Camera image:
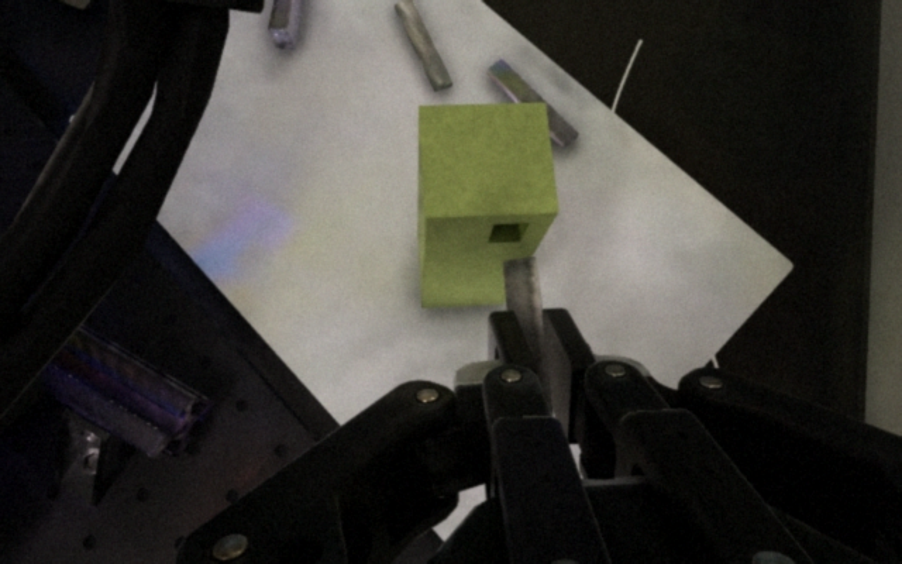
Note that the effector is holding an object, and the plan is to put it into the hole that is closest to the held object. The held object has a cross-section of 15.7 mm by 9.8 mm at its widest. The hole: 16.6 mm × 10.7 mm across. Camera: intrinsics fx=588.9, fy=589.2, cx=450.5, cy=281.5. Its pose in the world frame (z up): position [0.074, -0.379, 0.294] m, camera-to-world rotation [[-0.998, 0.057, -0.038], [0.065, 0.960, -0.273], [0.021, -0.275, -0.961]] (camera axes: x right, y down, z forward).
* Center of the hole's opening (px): (507, 233)
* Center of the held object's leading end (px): (521, 266)
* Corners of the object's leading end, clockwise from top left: (502, 259), (535, 254), (538, 273), (508, 277)
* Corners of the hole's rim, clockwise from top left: (494, 224), (530, 222), (520, 241), (487, 243)
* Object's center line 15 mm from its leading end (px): (525, 313)
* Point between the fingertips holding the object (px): (527, 340)
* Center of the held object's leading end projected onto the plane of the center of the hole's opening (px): (518, 235)
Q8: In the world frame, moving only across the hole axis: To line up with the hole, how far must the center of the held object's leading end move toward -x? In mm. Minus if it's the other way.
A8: -3
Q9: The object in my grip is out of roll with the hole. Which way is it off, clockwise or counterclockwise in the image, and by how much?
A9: Counterclockwise, by 15°.
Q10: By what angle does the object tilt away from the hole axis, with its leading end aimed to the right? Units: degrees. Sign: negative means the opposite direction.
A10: 0
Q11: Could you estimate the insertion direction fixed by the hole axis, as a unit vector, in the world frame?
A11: [0.00, -1.00, 0.00]
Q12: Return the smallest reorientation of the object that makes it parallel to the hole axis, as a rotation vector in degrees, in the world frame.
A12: [-5, 0, 1]
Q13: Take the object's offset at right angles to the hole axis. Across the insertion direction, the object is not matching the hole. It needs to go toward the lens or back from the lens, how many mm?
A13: Toward the lens, 3 mm.
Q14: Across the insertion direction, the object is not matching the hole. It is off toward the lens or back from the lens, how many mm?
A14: Back from the lens, 3 mm.
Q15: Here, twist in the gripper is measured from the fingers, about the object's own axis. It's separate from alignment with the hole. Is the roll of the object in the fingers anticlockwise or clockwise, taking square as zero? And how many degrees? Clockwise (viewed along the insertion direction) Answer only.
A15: 13 deg anticlockwise
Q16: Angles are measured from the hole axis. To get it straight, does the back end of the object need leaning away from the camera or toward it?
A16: Away from the camera
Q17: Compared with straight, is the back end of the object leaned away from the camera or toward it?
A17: Toward the camera
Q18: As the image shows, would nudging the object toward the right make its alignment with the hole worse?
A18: Yes
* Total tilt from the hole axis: 5 deg
